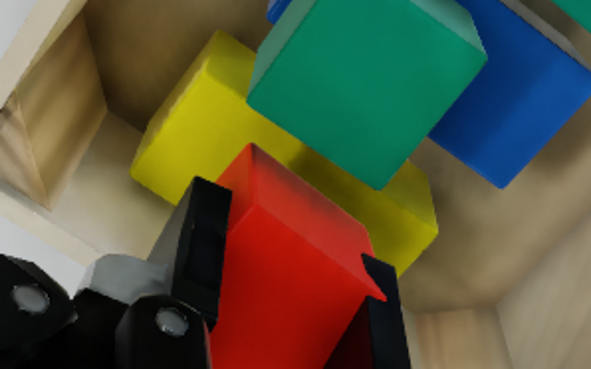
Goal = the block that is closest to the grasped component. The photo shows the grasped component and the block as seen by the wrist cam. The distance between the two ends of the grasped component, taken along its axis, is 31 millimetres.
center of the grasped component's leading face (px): [263, 236]
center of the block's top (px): [284, 205]
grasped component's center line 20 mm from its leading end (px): [267, 285]
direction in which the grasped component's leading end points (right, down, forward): [-0.07, -0.40, 0.91]
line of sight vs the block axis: 26°
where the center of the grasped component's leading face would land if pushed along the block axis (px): [268, 196]

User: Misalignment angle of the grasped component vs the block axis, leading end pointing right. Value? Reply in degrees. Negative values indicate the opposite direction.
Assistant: -5

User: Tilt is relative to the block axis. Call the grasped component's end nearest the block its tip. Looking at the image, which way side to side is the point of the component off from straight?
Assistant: Left

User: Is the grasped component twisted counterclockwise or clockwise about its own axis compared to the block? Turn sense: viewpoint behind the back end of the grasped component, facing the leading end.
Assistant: clockwise

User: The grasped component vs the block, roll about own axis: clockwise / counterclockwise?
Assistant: clockwise

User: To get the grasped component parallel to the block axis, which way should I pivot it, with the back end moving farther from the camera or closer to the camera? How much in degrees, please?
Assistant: 3° farther

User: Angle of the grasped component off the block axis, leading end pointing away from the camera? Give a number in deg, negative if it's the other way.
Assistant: +3

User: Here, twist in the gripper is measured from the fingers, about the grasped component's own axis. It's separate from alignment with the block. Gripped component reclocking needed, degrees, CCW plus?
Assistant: +12°

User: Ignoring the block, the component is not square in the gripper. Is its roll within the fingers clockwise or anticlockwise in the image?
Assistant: Clockwise
